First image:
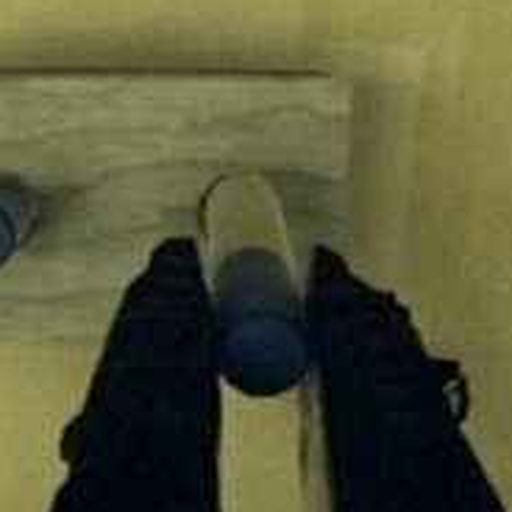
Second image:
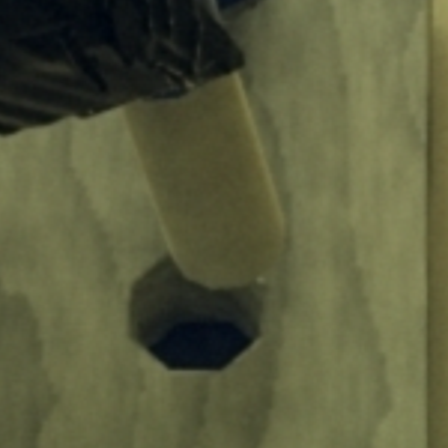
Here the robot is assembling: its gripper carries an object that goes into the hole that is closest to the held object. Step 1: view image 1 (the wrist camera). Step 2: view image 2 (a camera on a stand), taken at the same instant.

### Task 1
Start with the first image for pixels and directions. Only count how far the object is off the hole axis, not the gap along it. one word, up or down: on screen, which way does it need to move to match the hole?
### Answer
down
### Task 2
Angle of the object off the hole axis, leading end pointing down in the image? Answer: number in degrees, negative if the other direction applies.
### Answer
-7
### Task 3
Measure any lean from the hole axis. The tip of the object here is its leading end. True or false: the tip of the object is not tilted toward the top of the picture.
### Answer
False
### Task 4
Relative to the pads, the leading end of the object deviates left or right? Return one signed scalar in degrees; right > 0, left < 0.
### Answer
0
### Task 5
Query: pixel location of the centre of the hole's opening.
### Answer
(237, 214)
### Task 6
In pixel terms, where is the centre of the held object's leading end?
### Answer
(242, 206)
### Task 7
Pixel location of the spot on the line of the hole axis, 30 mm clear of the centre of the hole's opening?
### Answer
(256, 265)
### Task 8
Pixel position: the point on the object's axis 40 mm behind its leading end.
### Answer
(261, 340)
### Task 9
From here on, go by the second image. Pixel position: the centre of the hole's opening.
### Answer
(197, 310)
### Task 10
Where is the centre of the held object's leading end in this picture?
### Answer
(228, 240)
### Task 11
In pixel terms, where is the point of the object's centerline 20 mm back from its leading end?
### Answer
(181, 100)
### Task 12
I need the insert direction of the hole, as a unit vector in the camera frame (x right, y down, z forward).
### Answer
[0.04, 0.48, 0.88]
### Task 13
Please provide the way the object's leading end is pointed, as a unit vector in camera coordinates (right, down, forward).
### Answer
[0.17, 0.50, 0.85]
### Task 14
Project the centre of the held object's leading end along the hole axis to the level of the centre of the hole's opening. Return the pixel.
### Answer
(234, 308)
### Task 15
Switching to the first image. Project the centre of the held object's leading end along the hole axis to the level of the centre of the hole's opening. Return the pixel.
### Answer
(236, 192)
